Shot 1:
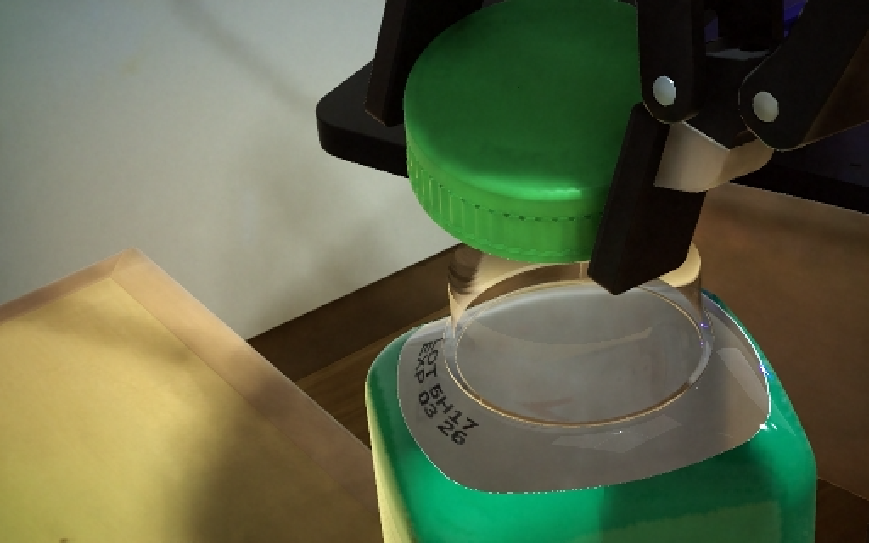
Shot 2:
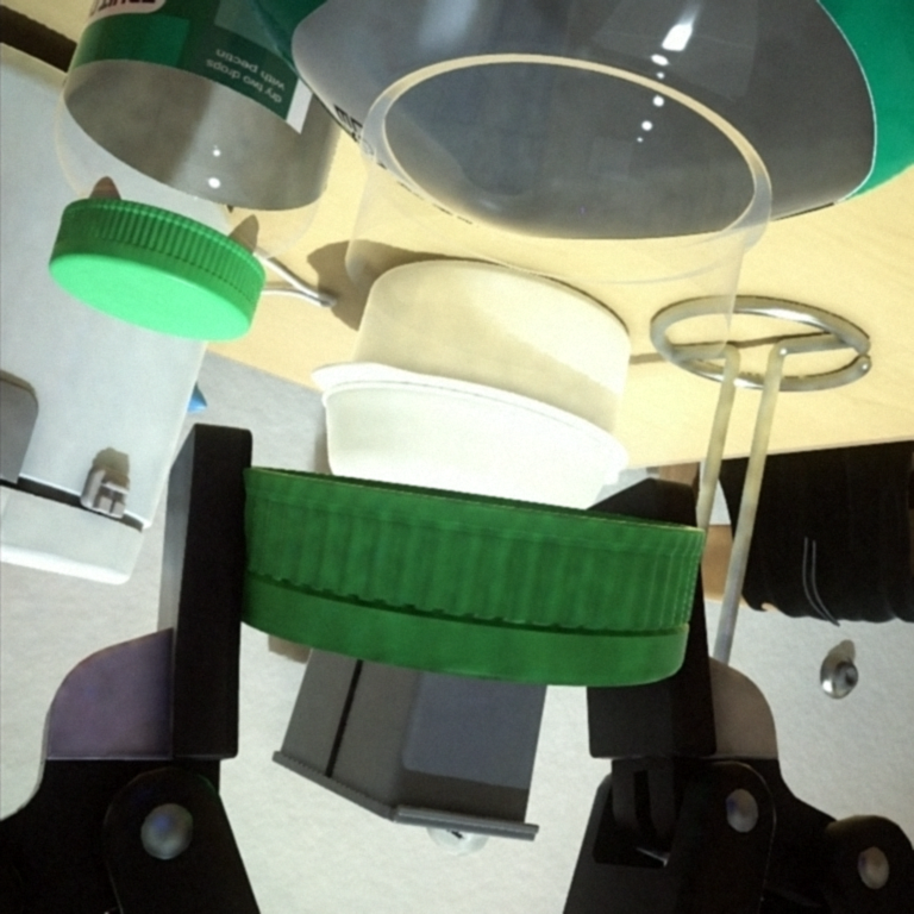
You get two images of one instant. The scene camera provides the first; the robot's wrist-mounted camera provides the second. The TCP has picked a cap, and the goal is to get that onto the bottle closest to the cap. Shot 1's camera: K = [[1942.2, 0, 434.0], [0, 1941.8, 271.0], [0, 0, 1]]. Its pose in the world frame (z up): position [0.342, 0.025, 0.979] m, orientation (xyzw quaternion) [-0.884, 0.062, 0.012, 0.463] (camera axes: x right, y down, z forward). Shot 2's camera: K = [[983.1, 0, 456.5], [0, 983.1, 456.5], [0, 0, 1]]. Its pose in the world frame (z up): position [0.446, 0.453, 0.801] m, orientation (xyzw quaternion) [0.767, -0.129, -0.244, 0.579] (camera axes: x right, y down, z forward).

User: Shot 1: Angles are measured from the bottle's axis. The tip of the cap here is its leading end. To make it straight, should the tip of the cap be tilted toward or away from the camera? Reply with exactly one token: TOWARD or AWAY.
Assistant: TOWARD
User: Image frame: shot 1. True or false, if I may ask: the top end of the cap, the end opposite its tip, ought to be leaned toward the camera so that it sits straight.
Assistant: False
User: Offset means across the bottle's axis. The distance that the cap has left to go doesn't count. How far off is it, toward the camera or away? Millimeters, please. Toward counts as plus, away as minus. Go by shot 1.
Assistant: -1 mm
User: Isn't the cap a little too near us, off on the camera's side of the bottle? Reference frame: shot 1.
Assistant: No
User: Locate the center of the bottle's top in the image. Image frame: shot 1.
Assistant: (577, 333)
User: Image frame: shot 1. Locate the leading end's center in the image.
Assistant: (557, 153)
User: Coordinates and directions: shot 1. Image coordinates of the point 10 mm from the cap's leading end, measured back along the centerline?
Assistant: (556, 116)
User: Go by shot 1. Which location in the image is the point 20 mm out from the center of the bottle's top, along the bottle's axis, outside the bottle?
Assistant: (573, 254)
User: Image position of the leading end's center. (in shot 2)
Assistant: (470, 496)
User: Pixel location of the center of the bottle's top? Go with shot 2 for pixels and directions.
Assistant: (558, 199)
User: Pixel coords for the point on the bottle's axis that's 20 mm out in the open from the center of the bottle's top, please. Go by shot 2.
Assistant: (527, 334)
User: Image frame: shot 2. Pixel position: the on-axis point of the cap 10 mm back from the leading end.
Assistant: (459, 574)
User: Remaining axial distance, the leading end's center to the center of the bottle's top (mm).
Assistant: 43 mm
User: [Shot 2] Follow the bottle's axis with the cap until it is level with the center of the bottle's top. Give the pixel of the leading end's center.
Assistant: (540, 194)
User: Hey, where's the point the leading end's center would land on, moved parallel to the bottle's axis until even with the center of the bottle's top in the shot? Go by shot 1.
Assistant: (566, 330)
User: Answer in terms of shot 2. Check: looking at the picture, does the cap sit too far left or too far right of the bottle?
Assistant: Too far left
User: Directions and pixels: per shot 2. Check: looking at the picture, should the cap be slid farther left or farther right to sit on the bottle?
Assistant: Farther right
